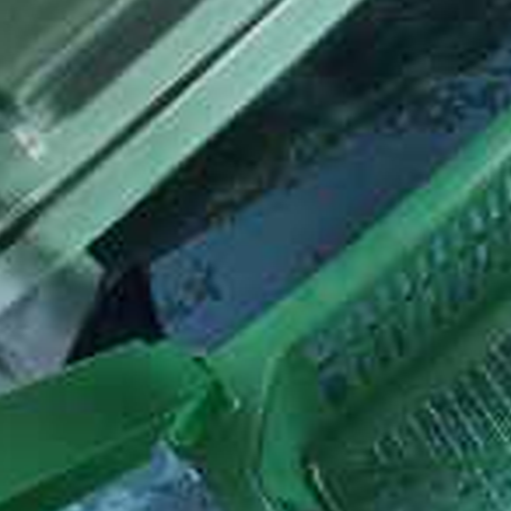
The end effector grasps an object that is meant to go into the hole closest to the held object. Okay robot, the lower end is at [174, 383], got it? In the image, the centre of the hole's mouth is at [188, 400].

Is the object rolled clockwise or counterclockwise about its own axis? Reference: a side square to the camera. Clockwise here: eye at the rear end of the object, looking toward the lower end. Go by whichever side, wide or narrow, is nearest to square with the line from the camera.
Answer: Counterclockwise

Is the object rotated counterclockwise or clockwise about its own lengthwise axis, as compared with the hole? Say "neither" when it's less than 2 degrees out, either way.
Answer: Counterclockwise

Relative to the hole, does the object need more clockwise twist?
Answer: Yes.

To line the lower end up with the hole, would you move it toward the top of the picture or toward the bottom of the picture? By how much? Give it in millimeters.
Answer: Up, 1.6 mm

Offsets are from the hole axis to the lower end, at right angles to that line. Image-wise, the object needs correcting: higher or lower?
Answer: Higher

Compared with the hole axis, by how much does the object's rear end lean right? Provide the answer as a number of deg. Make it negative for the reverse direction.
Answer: -19

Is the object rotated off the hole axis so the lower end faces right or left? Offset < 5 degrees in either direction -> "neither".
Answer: Right

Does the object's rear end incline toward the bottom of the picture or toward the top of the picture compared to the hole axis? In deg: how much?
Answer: Down, 23 degrees

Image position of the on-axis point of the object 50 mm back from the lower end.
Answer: [78, 430]

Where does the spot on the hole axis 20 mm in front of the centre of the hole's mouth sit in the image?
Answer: [170, 376]

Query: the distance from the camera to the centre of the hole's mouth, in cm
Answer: 31.3 cm

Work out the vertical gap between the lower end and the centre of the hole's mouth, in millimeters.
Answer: 18.5 mm

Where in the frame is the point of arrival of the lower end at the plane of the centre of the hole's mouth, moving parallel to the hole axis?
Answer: [190, 405]

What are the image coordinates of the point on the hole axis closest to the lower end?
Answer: [171, 377]

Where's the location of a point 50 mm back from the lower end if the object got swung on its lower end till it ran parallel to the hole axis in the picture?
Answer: [118, 310]
